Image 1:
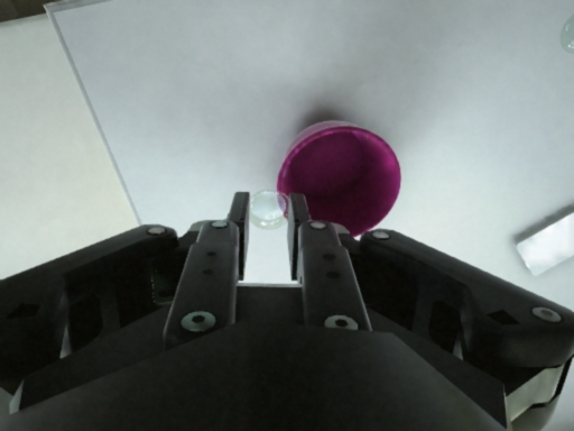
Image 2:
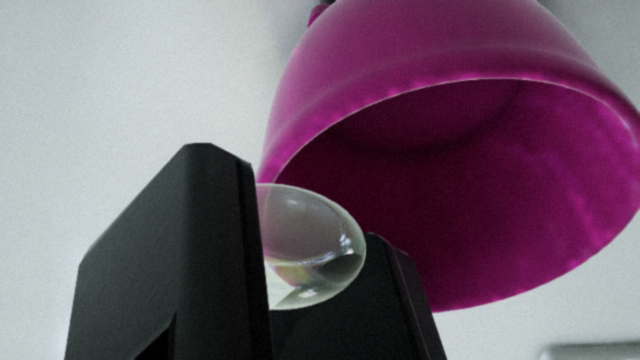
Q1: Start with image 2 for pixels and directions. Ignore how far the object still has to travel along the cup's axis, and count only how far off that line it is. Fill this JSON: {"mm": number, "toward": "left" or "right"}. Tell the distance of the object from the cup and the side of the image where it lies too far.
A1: {"mm": 21.5, "toward": "left"}
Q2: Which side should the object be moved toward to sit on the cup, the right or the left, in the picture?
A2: right
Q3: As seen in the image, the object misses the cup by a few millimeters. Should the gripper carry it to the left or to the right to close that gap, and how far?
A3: To the right, 21.5 mm
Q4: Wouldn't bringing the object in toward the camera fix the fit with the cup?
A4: No
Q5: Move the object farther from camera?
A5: Yes
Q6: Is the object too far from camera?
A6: No
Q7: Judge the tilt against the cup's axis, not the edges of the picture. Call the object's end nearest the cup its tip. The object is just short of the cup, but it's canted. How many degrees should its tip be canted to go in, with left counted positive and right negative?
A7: +7°
